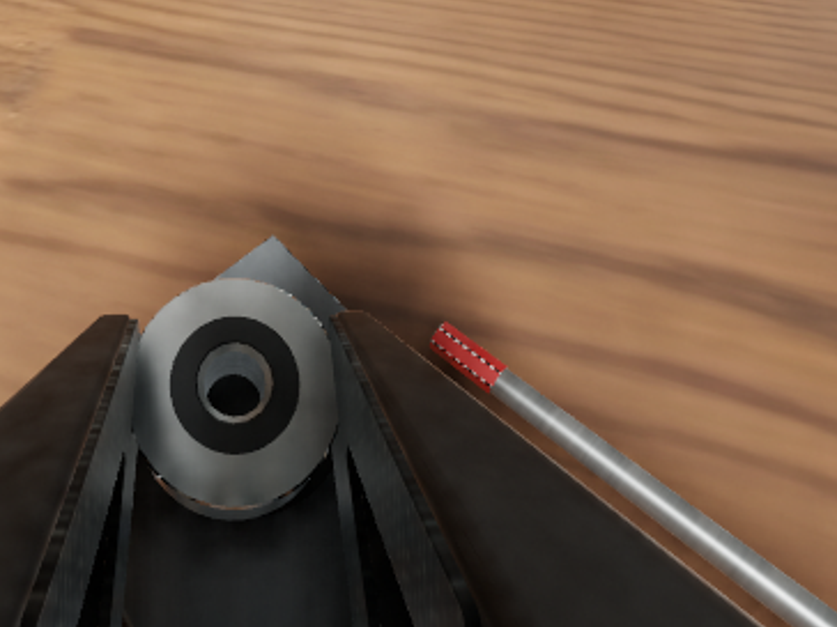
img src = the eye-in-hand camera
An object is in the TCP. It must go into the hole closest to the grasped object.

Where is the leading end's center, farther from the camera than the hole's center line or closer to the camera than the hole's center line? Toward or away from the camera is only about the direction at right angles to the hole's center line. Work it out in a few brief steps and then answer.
Leading end at (233, 405), hole at (252, 405)
Gap along the axis ≈ 6.5 mm
Pushed straight in, it lands at (236, 418)
Its miss has a component of 9.3 px closer to the camera
Scale that way ≈ 6.43 px/mm
Offset = 9.3 / 6.43 = 1.4 mm
Answer: closer
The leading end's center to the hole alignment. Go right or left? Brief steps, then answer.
Leading end at (233, 405), hole at (252, 405)
Gap along the axis ≈ 6.5 mm
Pushed straight in, it lands at (236, 418)
Its miss has a component of 17.9 px left
Scale that way ≈ 6.12 px/mm
Offset = 17.9 / 6.12 = 2.9 mm
Answer: right
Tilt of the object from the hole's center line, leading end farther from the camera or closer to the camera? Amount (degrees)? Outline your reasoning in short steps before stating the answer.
Leading end at (233, 405)
10 mm back along its center line: (234, 388)
If it were straight, that would be at (227, 381)
The difference has a component of 7.9 px closer to the camera
At about 7.13 px/mm, that's 7.9 / 7.13 = 1.1 mm
Its upper end leans asin(1.1 / 10) = 6° that way, so its leading end points farther from the camera
Answer: farther, 6 deg
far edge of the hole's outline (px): (232, 317)
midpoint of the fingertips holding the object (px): (233, 349)
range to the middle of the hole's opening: 11.4 cm
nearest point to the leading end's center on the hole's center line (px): (249, 391)
